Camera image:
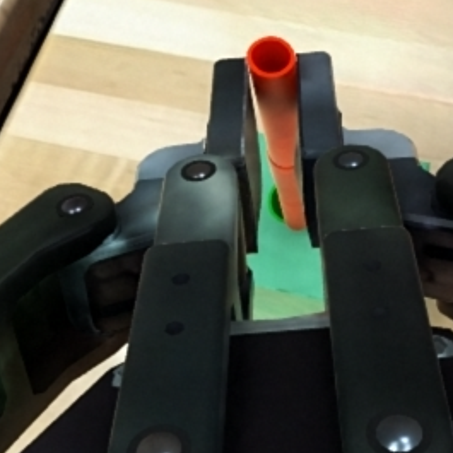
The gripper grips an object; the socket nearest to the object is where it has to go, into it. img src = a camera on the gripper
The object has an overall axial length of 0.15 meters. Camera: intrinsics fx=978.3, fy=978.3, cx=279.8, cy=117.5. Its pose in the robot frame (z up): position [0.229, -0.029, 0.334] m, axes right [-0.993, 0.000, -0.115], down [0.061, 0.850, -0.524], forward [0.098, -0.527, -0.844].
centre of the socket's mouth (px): [293, 199]
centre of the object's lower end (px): [297, 215]
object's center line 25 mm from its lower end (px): [295, 199]
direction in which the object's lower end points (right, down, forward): [0.05, 0.29, 0.96]
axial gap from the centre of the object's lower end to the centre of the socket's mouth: 2 mm
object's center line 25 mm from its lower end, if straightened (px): [289, 180]
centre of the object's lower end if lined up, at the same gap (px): [292, 196]
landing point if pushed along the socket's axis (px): [298, 218]
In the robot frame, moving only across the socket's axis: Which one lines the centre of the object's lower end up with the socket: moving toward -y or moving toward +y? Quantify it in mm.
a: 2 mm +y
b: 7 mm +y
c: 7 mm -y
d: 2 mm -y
c
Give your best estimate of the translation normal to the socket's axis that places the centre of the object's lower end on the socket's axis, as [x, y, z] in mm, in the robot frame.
[1.7, -7.2, 0.0]
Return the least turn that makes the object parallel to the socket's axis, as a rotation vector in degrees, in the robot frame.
[15, 4, 0]
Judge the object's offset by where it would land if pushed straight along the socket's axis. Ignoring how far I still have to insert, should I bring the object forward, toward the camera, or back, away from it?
I should bring it back.
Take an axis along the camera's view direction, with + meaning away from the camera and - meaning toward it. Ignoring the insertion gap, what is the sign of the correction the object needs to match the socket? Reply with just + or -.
+
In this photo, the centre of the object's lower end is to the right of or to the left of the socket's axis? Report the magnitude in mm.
0 mm
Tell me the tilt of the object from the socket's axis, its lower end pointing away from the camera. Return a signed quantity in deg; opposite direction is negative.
+15
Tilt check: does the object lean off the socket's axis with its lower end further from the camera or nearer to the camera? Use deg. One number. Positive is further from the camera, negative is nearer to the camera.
+15
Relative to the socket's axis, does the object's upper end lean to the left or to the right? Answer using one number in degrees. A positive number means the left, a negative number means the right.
-1
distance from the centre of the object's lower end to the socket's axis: 7 mm
